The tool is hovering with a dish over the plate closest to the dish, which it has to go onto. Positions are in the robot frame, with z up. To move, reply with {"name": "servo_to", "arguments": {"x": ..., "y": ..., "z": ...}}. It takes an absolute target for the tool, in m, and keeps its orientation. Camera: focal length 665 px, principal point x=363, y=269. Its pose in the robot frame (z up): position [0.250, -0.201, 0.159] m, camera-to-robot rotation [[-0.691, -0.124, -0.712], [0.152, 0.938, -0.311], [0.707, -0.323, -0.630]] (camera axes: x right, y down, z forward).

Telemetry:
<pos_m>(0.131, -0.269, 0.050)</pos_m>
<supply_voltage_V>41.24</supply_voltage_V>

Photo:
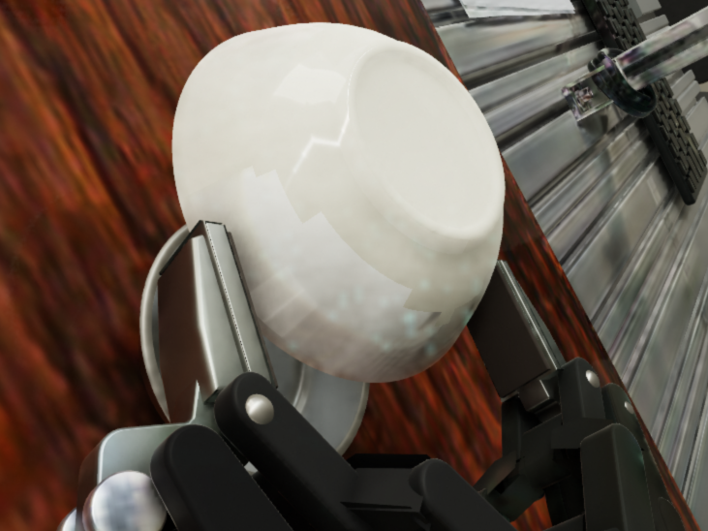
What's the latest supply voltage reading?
41.24 V
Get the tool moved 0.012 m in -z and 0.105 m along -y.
{"name": "servo_to", "arguments": {"x": 0.131, "y": -0.374, "z": 0.038}}
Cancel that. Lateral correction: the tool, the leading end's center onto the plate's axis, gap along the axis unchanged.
{"name": "servo_to", "arguments": {"x": 0.137, "y": -0.237, "z": 0.050}}
